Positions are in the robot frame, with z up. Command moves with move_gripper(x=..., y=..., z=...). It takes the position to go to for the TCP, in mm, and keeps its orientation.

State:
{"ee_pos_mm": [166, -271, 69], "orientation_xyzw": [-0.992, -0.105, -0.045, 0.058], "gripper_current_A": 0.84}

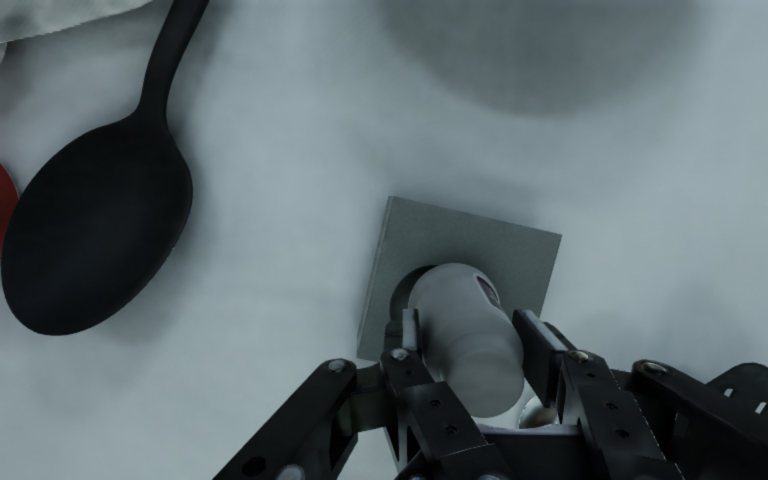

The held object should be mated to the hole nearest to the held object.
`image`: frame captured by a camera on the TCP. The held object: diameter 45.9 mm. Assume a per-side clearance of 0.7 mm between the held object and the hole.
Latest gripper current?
0.84 A
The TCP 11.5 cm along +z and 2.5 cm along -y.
move_gripper(x=166, y=-296, z=184)
